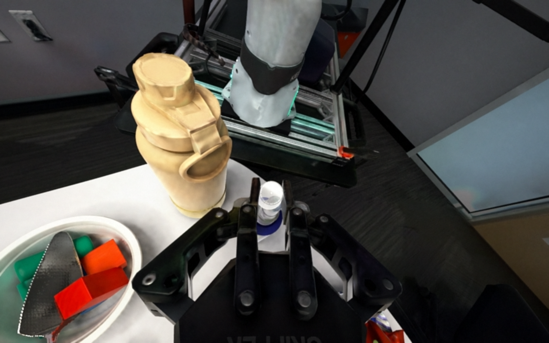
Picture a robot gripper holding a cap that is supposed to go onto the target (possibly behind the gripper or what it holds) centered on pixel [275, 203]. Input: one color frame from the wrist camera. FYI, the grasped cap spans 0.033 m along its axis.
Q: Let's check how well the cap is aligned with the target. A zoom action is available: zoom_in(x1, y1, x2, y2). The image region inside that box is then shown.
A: zoom_in(220, 150, 320, 250)
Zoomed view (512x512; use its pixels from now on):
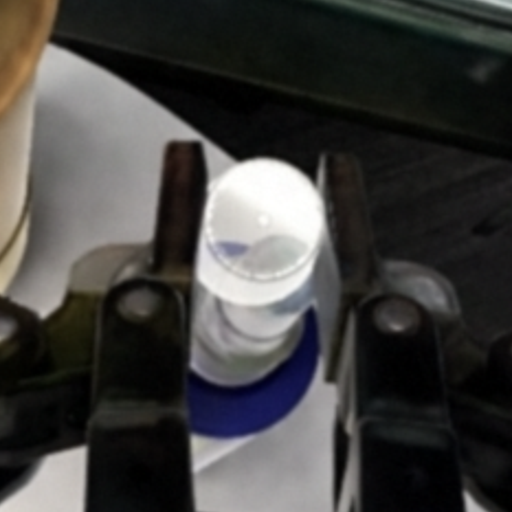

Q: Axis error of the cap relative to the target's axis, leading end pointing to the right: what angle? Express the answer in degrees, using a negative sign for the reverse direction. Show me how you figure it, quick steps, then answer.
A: Leading end at [252, 236]
30 mm back along its center line: [262, 221]
If it were straight, that would be at [295, 179]
The difference has a component of 30.3 px to the left
At about 5.61 px/mm, that's 30.3 / 5.61 = 5.4 mm
Its back end leans asin(5.4 / 30) = 10° that way, so its leading end points to the right
Final answer: +10

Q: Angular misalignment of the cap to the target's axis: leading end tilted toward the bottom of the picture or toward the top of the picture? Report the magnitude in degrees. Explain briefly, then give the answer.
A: Leading end at [252, 236]
30 mm back along its center line: [262, 221]
If it were straight, that would be at [295, 179]
The difference has a component of 42.4 px toward the bottom of the picture
At about 5.39 px/mm, that's 42.4 / 5.39 = 7.9 mm
Its back end leans asin(7.9 / 30) = 15° that way, so its leading end points toward the top of the picture
Final answer: up, 15°

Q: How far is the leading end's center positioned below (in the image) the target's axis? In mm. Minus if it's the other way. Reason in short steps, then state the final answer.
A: Leading end at [252, 236], target at [283, 273]
Gap along the axis ≈ 4.6 mm
Pushed straight on, it lands at [246, 243]
Its miss has a component of 26.6 px toward the top of the picture
Scale that way ≈ 4.65 px/mm
Offset = 26.6 / 4.65 = 5.7 mm
Final answer: -5.7
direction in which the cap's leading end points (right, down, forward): [-0.09, 0.22, 0.97]
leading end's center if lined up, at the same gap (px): [289, 266]
